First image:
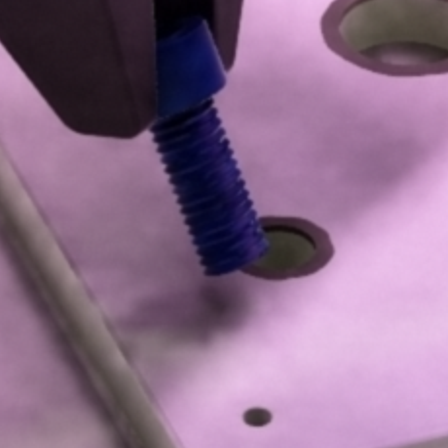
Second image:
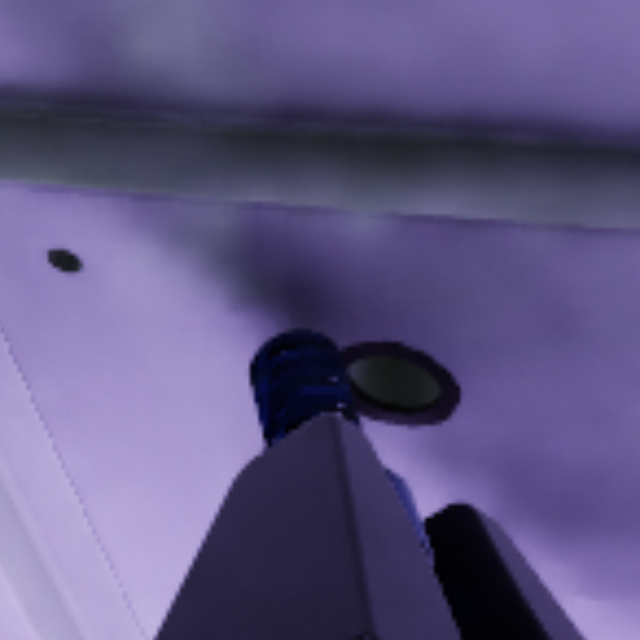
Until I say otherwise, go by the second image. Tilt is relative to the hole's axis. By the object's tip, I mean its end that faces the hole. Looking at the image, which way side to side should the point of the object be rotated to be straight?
Right
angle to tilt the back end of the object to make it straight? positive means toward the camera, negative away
-21.5°
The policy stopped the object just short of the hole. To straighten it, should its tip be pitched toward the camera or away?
Its tip should be pitched toward the camera.
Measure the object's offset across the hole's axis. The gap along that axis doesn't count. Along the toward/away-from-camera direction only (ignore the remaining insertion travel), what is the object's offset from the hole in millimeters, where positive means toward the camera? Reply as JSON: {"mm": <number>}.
{"mm": 5.1}
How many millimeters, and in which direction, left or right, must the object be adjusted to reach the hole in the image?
8.9 mm, right
